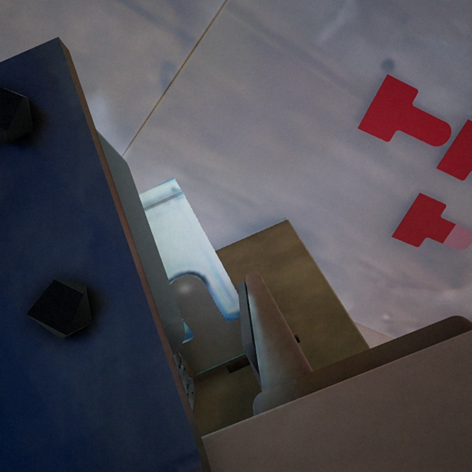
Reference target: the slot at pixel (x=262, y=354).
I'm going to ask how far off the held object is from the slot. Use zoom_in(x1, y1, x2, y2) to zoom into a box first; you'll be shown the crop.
zoom_in(90, 180, 340, 430)
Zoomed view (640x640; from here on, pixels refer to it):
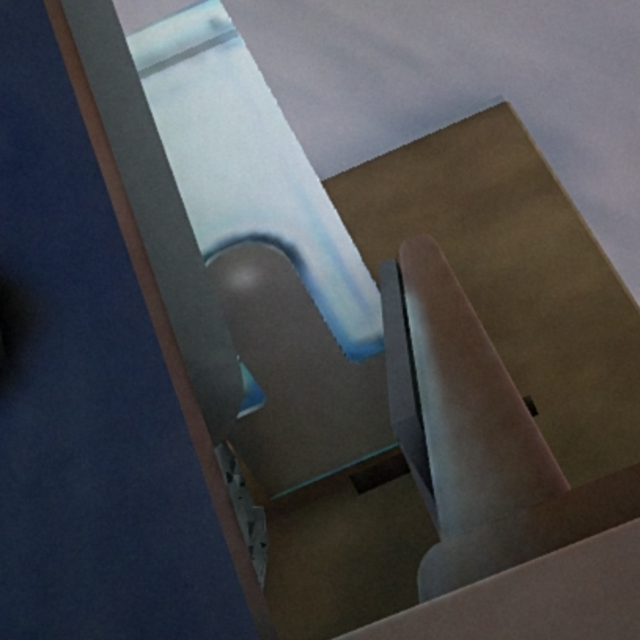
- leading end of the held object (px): (359, 456)
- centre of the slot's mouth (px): (442, 445)
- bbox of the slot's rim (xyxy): [348, 394, 538, 497]
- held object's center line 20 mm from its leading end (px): (294, 355)
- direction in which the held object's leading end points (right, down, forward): [0.33, 0.68, 0.65]
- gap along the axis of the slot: 3.0 mm
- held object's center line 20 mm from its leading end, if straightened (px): (288, 328)
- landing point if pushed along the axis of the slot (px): (369, 475)

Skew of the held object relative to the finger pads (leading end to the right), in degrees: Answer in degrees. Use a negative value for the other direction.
+1.1

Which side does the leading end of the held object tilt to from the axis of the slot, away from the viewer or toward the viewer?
away

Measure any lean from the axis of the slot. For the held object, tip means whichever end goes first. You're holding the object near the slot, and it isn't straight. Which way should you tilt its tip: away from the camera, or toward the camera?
toward

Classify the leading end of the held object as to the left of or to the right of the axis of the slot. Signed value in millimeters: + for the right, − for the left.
-9.0

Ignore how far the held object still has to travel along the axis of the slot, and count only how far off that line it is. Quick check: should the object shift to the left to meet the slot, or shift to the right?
It should shift to the right.
